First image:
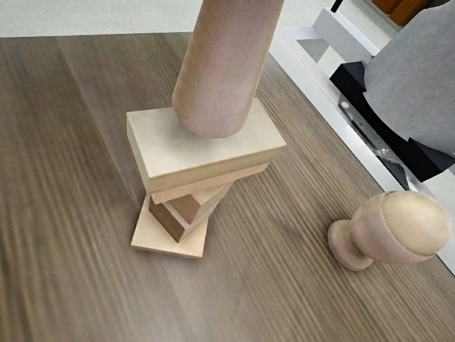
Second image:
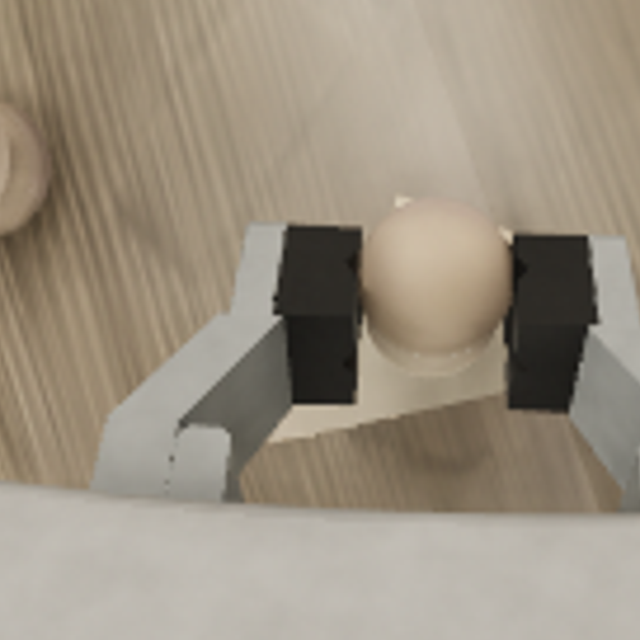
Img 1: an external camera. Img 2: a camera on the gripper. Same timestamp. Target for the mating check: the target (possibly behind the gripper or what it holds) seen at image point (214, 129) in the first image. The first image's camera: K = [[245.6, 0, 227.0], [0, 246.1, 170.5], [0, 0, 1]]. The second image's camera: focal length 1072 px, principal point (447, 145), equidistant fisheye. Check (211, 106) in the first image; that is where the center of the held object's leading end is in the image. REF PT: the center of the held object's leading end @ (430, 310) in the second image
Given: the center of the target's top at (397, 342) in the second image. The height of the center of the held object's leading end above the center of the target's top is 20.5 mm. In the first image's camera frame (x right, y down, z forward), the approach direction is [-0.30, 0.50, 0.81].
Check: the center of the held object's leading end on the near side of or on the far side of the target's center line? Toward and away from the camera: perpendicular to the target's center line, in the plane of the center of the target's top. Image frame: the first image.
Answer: near side
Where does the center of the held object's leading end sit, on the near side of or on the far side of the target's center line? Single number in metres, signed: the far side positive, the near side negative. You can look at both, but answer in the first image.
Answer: -0.0107
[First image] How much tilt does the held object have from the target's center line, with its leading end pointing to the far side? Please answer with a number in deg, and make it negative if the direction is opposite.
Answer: 11
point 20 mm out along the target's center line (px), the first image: (229, 91)
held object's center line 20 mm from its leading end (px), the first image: (221, 54)
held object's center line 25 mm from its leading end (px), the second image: (442, 300)
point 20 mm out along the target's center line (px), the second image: (384, 354)
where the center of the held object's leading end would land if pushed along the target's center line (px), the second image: (438, 303)
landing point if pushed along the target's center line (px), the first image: (197, 145)
